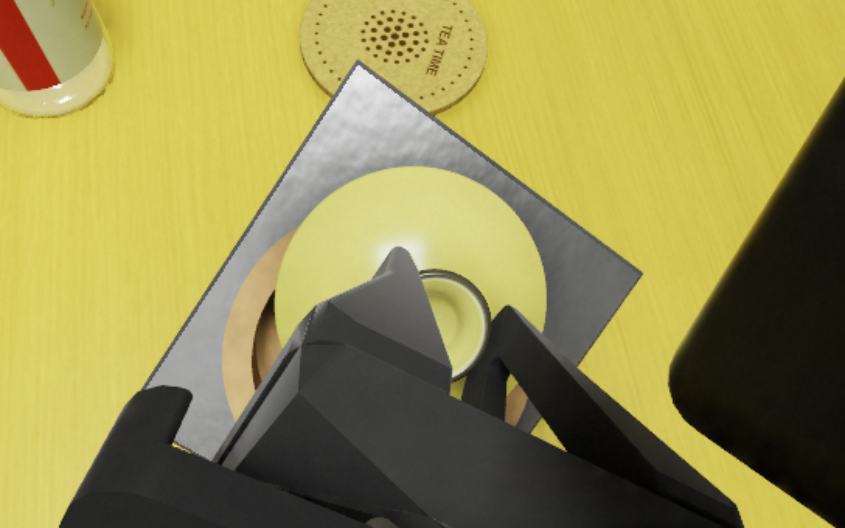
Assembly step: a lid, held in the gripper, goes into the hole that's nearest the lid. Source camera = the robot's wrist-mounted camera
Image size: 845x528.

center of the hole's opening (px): (384, 362)
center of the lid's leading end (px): (413, 306)
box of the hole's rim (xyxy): [251, 232, 508, 483]
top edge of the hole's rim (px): (382, 231)
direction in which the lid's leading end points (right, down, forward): [-0.15, -0.19, 0.97]
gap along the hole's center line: 12.6 mm
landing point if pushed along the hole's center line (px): (407, 299)

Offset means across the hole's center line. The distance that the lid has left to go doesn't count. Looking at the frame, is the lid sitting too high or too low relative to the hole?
Too high

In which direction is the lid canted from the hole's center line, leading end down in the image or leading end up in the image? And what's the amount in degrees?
0 deg
